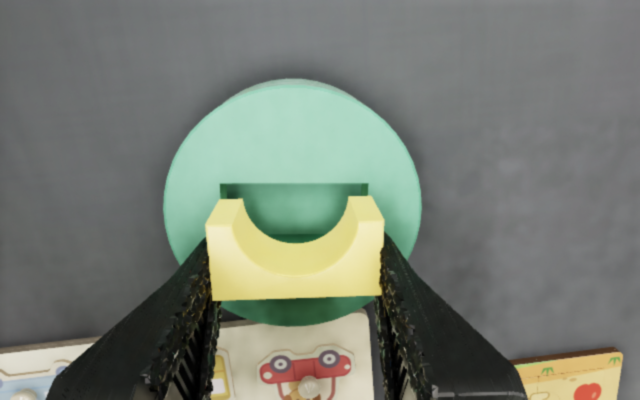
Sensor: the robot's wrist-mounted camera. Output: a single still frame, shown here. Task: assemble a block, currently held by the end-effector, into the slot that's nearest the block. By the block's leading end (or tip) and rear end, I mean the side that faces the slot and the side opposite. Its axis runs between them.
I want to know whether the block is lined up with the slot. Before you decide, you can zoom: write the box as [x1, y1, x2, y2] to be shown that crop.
[140, 120, 400, 380]
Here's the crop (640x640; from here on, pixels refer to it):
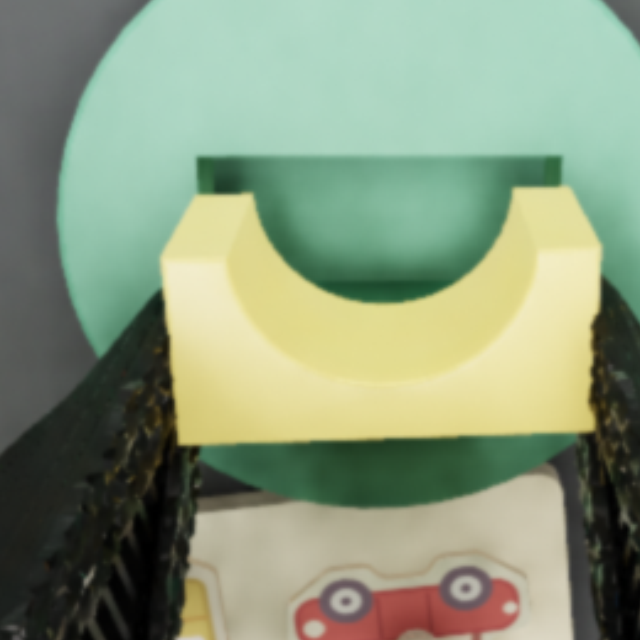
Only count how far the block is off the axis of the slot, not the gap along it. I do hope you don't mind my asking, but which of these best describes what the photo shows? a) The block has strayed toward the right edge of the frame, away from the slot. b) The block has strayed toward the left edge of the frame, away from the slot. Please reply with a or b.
a
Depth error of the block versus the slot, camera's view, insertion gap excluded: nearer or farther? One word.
farther
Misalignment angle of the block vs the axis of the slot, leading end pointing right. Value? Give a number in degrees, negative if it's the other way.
1
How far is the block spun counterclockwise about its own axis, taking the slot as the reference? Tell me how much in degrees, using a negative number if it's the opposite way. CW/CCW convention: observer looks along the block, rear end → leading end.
1
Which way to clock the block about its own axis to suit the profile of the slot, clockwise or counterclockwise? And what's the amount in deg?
Clockwise, 1 degree
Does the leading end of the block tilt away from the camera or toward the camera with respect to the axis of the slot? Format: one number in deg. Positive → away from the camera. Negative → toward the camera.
1
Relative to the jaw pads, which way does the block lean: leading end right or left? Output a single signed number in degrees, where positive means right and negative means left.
-2
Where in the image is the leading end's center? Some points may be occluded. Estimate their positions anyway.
(386, 271)
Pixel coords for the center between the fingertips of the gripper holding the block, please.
(387, 292)
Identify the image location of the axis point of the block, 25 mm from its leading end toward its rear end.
(385, 338)
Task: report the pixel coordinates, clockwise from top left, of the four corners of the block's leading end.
(196, 193), (568, 184), (563, 345), (209, 355)
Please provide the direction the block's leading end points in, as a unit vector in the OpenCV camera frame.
[-0.05, -0.30, 0.95]
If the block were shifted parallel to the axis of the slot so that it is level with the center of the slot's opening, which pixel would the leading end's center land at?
(385, 251)
